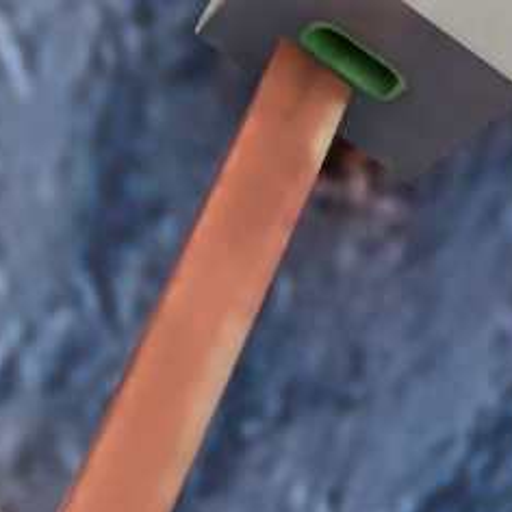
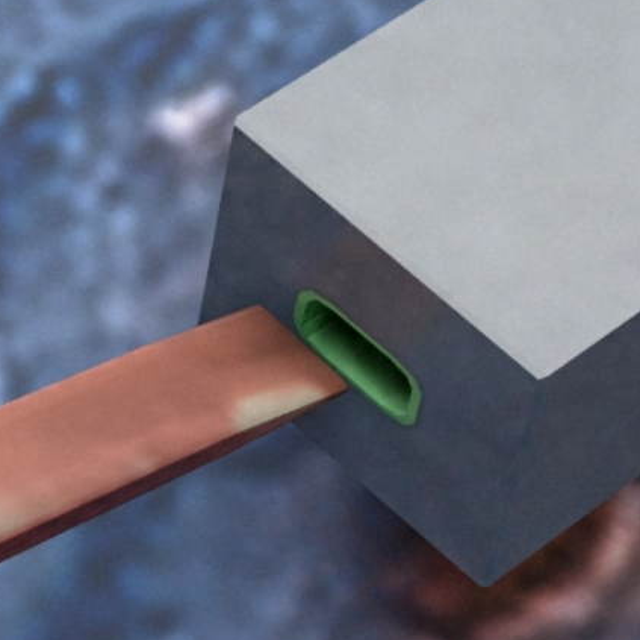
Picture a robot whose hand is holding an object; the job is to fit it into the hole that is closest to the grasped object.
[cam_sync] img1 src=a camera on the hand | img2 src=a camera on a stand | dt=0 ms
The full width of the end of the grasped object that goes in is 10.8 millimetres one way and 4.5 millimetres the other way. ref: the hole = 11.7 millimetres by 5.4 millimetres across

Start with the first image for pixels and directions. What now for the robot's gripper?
Tilt the object's back end 3 degrees left and 14 degrees to the far side, pivoting on its leading end. Shift the object 3.5 mm right. Then push it straight in.
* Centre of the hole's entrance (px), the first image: (352, 61)
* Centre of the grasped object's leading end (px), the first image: (316, 64)
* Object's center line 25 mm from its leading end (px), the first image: (239, 229)
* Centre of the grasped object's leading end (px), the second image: (302, 347)
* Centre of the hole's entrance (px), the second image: (356, 356)
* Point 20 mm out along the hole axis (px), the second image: (172, 480)
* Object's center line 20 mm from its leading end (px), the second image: (128, 424)
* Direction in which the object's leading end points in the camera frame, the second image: [0.63, -0.31, 0.71]
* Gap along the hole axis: 2.4 mm
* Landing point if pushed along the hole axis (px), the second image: (324, 333)
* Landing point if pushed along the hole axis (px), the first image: (326, 45)
